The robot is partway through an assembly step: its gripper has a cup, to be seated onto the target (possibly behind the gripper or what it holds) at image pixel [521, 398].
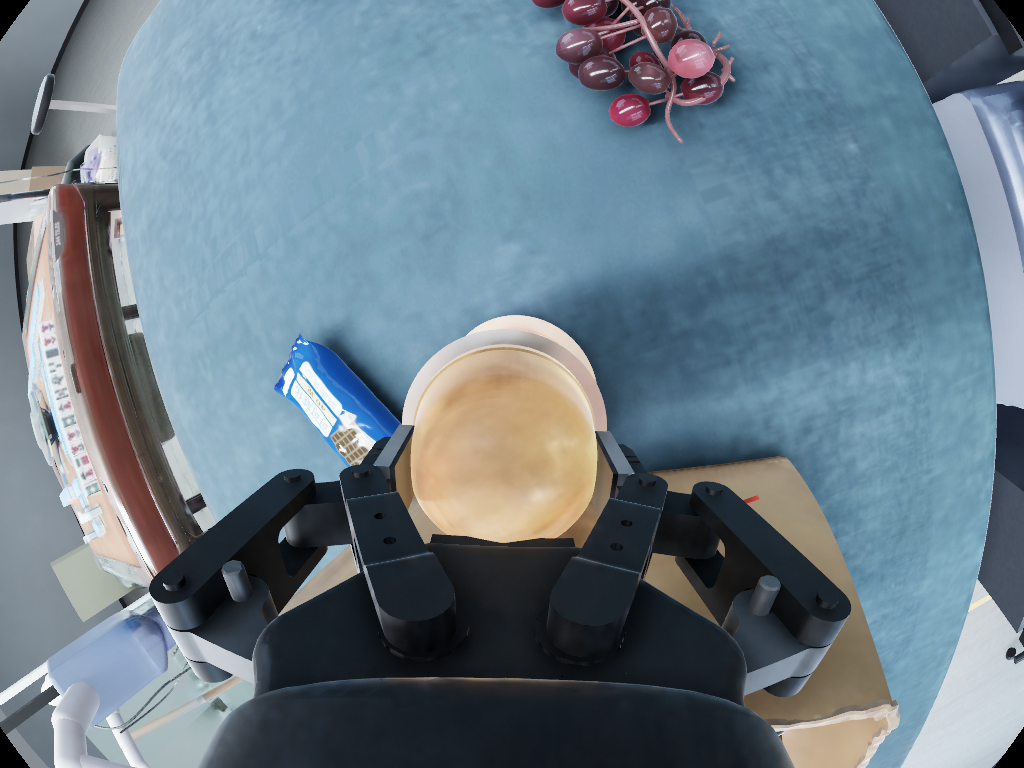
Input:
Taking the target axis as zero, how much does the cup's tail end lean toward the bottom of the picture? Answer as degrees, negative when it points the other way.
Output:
0

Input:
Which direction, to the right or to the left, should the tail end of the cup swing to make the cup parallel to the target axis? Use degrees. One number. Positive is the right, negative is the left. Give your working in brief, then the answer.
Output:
Leading end at (508, 436)
50 mm back along its center line: (509, 496)
If it were straight, that would be at (459, 490)
The difference has a component of 48.0 px to the right
At about 2.96 px/mm, that's 48.0 / 2.96 = 16.2 mm
Its tail end leans asin(16.2 / 50) = 19° that way, so its leading end points to the left
=> -19

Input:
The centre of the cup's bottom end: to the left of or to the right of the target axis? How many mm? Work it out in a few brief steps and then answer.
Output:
Leading end at (508, 436), target at (521, 398)
Gap along the axis ≈ 53.5 mm
Pushed straight on, it lands at (540, 401)
Its miss has a component of 19.2 px to the right
Scale that way ≈ 1.78 px/mm
Offset = 19.2 / 1.78 = 10.8 mm
=> 10.8 mm right

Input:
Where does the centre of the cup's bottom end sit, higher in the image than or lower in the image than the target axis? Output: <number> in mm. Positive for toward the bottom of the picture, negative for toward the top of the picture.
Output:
0.4
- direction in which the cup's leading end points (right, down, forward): [-0.01, -0.26, 0.96]
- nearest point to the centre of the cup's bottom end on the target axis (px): (485, 432)
